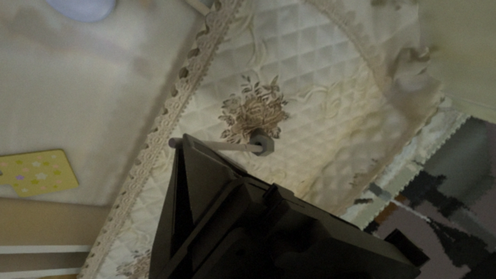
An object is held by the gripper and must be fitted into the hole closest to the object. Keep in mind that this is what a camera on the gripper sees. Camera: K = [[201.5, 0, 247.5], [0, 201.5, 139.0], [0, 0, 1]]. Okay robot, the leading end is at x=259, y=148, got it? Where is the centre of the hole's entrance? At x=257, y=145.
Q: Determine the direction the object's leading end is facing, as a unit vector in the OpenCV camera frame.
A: [0.41, 0.07, 0.91]

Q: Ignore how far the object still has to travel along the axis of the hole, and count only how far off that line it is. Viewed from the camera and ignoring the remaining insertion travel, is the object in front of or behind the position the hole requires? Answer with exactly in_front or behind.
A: in_front

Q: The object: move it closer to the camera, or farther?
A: Farther

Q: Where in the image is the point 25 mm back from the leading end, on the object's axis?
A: x=252, y=148

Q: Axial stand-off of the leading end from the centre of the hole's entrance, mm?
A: Hard to tell at this size: about 0 to 23 mm. A closer look would help.

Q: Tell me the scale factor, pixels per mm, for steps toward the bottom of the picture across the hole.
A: 0.8

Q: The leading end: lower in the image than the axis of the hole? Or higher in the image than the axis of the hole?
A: lower

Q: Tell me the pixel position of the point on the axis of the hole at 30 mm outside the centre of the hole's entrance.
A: x=248, y=144

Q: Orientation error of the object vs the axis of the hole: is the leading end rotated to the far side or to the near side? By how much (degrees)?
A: 0°

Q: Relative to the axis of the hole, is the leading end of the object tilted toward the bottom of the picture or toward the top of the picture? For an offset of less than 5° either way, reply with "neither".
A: neither

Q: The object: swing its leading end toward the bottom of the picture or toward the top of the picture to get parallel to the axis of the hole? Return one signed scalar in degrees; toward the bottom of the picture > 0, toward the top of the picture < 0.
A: 0

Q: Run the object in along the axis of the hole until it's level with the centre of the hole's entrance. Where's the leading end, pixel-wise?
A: x=260, y=148
